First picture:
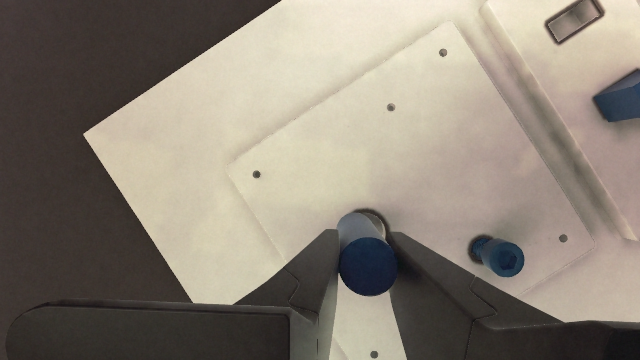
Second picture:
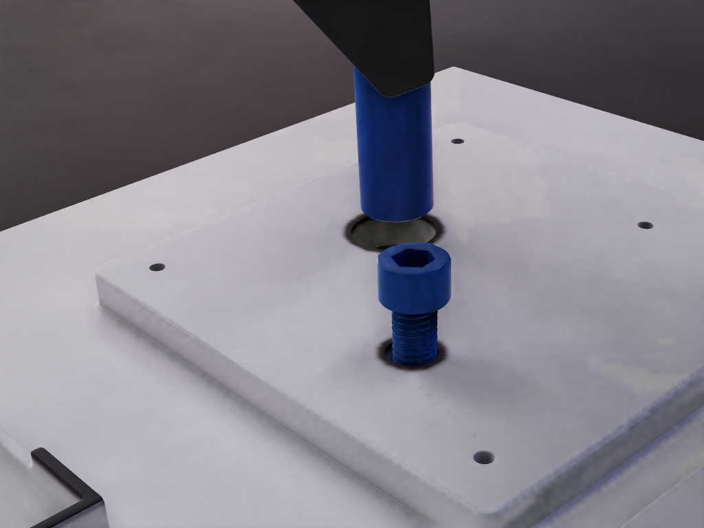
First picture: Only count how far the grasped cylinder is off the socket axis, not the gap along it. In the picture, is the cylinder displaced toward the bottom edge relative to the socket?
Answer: No

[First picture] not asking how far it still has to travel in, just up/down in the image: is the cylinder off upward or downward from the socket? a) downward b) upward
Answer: b

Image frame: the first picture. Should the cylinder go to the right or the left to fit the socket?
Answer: It should go to the right.

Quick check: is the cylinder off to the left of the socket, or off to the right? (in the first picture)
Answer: It's off to the left.

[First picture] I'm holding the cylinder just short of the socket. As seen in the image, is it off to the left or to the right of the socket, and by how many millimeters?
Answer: To the left, 4.0 mm
